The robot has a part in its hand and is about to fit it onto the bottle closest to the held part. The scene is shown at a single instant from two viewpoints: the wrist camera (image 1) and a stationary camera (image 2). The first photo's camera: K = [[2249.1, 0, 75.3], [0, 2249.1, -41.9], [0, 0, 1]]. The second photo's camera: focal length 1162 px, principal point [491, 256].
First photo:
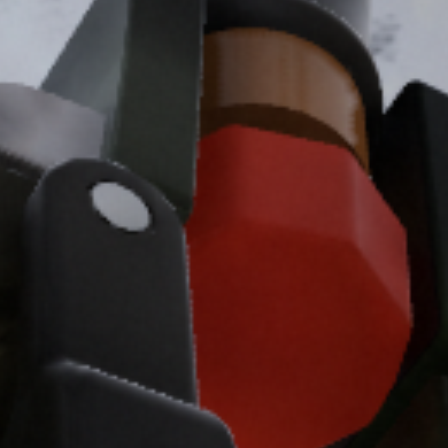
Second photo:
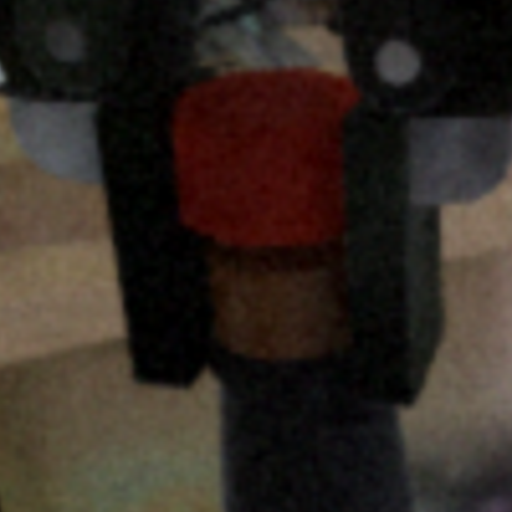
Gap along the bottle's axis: 4.4 mm

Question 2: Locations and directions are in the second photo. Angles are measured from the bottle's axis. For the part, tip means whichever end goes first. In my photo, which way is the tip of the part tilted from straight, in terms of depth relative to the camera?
Away from the camera

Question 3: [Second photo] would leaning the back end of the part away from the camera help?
yes
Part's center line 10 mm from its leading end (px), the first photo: [258, 321]
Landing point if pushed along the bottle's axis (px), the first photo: [254, 216]
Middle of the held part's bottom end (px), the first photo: [255, 250]
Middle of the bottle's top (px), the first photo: [252, 199]

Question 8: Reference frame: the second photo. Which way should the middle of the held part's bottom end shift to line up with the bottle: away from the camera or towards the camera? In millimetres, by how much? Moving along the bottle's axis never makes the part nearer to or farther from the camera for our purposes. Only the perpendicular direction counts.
1.7 mm towards

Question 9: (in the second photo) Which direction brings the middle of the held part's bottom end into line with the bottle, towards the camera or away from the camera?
Towards
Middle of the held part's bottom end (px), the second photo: [281, 203]
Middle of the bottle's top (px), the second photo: [289, 241]
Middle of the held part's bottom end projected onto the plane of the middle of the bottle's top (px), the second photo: [285, 237]

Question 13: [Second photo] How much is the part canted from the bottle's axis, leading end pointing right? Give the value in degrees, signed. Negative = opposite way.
-1

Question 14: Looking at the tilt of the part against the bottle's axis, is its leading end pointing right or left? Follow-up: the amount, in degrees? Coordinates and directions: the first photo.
0°

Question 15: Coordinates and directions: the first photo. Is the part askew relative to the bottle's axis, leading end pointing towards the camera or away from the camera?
Away

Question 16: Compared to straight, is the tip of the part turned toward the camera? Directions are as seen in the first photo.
No
